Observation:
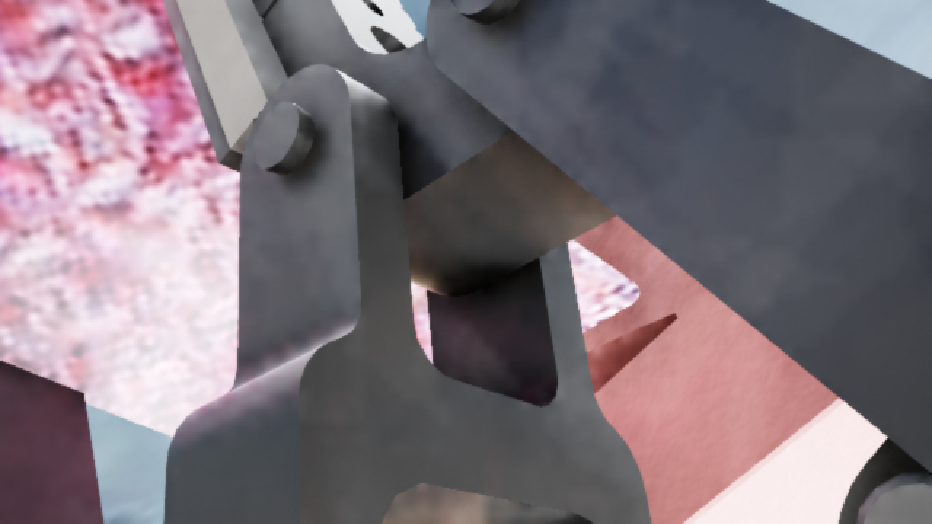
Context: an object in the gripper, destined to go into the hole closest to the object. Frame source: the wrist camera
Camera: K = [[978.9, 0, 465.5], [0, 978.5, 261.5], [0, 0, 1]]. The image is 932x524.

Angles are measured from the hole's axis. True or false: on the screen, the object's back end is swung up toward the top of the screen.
True
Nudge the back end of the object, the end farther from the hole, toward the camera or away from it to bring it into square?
Toward the camera
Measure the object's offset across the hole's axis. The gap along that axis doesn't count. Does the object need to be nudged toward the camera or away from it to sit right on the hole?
Away from it
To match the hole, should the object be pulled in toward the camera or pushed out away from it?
Pushed out
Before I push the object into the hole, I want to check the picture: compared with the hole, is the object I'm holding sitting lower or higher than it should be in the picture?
higher
